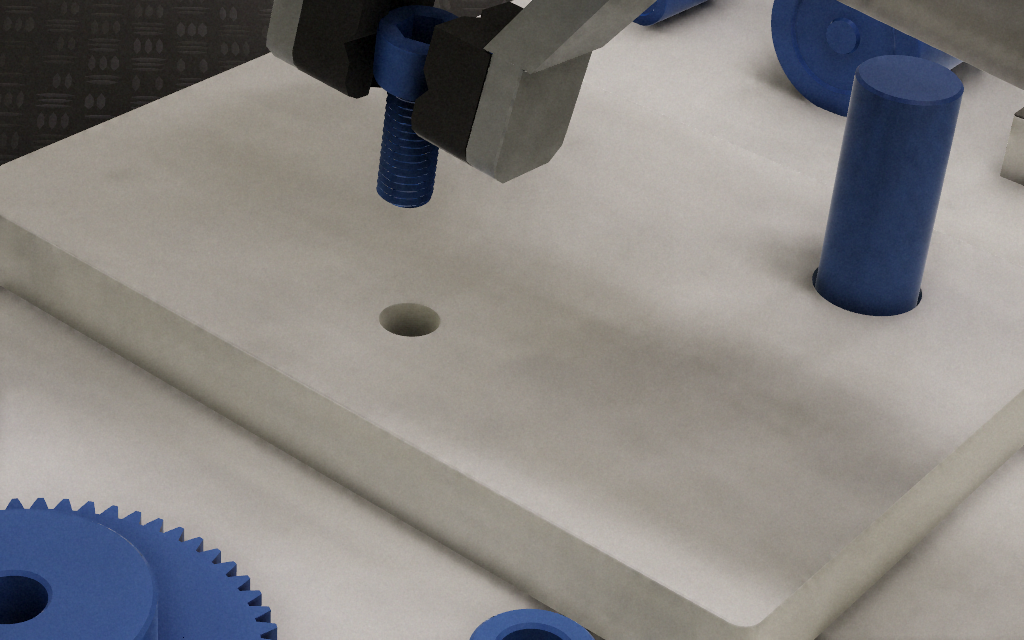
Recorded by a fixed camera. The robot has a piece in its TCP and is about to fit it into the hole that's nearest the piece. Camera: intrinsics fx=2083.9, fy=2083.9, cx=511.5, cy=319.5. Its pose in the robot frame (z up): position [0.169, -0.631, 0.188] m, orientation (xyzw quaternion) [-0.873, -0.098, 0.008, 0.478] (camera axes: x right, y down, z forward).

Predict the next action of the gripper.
Tilt the piece's rear end 3° to the left and 7° away from the viewer, pivoting on its lower end. Move the piece 1.9 mm to the right and 3.7 mm toward the viewer. Then push it straight in.
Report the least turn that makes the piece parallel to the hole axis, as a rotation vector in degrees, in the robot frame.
[-6, -4, 0]
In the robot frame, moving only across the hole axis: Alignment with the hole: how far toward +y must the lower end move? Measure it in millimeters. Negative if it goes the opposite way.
-3.3
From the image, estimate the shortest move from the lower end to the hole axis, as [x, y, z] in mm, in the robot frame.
[2.6, -3.3, 0.0]
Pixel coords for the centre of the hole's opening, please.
(409, 318)
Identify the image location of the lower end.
(404, 192)
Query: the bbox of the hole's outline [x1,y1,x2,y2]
[379, 302, 439, 335]
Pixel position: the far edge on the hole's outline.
(410, 302)
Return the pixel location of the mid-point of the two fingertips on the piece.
(407, 117)
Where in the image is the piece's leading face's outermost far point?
(405, 175)
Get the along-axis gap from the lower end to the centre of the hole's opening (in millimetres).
19.2 mm
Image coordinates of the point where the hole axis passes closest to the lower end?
(416, 206)
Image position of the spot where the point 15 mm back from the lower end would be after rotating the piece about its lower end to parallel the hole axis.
(410, 99)
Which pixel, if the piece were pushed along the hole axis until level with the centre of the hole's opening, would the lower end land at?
(397, 304)
